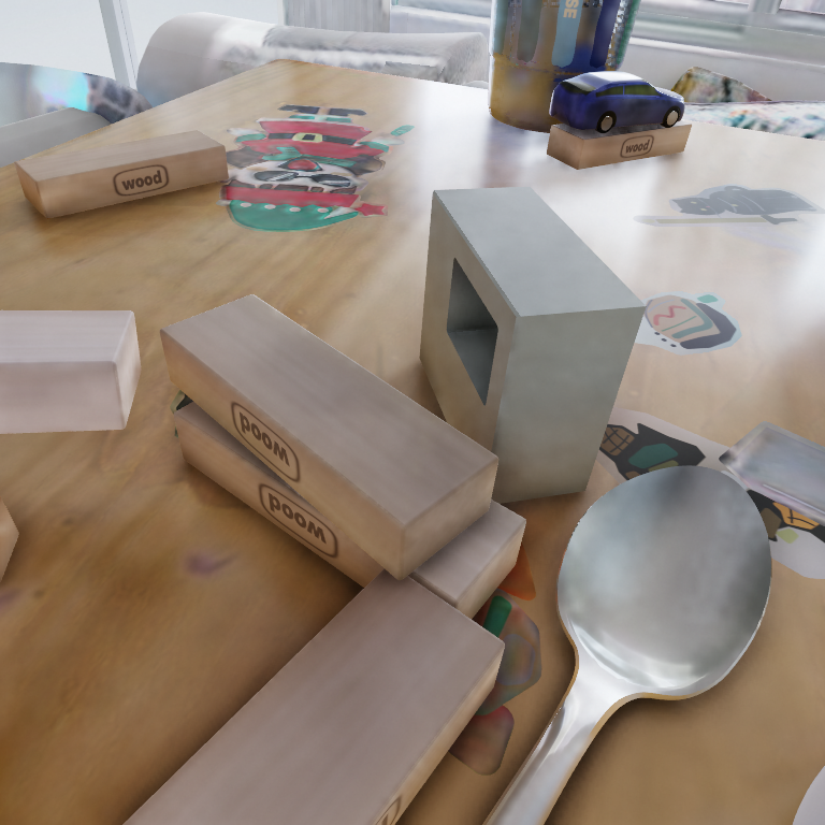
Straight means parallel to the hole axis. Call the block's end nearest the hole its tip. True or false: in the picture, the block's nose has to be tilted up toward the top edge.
True

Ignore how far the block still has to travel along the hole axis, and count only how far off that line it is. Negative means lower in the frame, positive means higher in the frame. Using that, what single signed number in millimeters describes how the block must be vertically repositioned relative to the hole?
+1.8 mm

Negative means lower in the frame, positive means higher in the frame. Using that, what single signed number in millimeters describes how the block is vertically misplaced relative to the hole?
-1.8 mm

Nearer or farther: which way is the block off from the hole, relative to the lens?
Farther

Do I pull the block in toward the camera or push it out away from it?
Pull it in toward the camera, 2.9 mm.

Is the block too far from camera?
Yes
